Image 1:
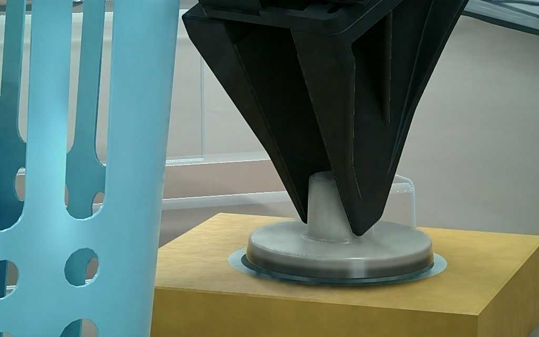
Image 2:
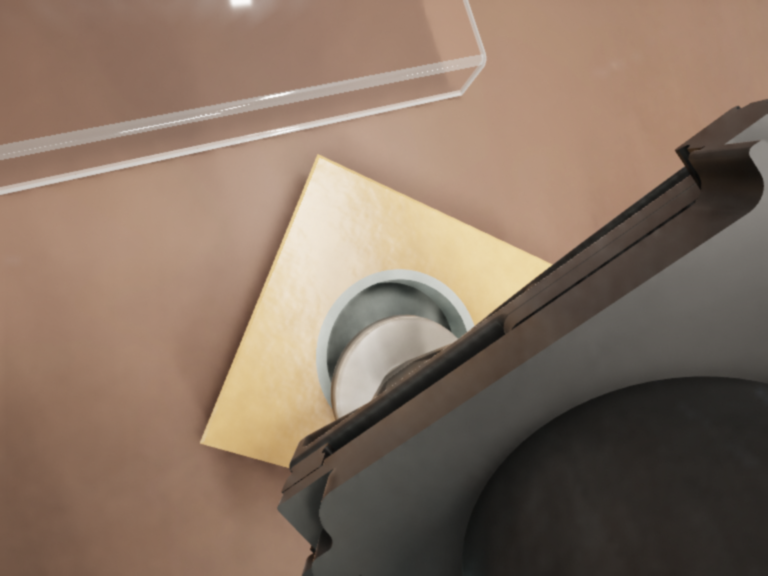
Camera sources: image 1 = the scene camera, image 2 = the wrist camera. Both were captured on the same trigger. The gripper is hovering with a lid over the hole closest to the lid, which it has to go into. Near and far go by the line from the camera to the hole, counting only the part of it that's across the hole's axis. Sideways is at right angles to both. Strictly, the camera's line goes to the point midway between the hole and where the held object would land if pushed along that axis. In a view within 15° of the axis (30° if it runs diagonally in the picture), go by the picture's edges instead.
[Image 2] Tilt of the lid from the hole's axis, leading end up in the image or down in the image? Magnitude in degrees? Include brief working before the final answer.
Leading end at (404, 389)
10 mm back along its center line: (412, 393)
If it were straight, that would be at (412, 393)
The difference has a component of 0.5 px down in the image
At about 2.61 px/mm, that's 0.5 / 2.61 = 0.2 mm
Its back end leans asin(0.2 / 10) = 1° that way, so its leading end points up in the image
Answer: 1 degree up
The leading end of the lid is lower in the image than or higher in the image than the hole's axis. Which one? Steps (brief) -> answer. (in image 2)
Leading end at (404, 389), hole at (402, 354)
Gap along the axis ≈ 4.4 mm
Pushed straight in, it lands at (400, 387)
Its miss has a component of 31.3 px down in the image
Scale that way ≈ 2.39 px/mm
Offset = 31.3 / 2.39 = 13.1 mm
Answer: Lower
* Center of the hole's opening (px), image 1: (337, 260)
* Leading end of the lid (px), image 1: (339, 256)
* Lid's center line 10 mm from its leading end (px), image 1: (340, 227)
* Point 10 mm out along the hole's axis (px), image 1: (337, 231)
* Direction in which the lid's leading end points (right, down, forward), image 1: [-0.01, 0.98, 0.19]
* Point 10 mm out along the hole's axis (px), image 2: (410, 356)
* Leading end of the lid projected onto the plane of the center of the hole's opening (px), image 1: (339, 270)
